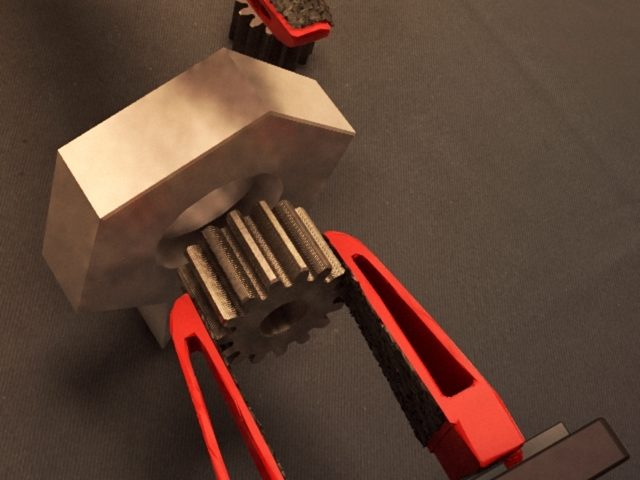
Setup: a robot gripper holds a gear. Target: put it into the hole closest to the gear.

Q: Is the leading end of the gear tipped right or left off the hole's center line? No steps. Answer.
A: right
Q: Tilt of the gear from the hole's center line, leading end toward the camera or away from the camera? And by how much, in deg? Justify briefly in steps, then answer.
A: If it were straight, the gear would be seen about 70° from end-on
It's seen about 58° from end-on
Its back end leans 70 - 58 = 12° toward the camera, so its leading end points away from the camera
So: 12 deg away
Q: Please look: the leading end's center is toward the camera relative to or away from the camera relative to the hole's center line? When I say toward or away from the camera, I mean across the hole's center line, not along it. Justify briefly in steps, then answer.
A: Leading end at x=244, y=250, hole at x=220, y=222
Gap along the axis ≈ 12.7 mm
Pushed straight in, it lands at x=221, y=216
Its miss has a component of 4.4 px toward the camera
Scale that way ≈ 1.29 px/mm
Offset = 4.4 / 1.29 = 3.4 mm
So: toward
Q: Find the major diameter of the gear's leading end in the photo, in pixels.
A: 146
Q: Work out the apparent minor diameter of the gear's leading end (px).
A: 78
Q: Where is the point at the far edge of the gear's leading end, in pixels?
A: x=263, y=281
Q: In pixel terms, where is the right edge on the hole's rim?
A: x=282, y=181
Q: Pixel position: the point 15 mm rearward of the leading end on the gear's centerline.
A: x=267, y=289
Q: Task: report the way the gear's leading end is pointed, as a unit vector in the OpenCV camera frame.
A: [-0.48, -0.72, 0.50]
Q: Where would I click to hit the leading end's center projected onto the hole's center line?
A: x=243, y=256
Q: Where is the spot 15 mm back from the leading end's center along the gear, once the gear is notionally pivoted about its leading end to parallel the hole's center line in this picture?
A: x=272, y=292
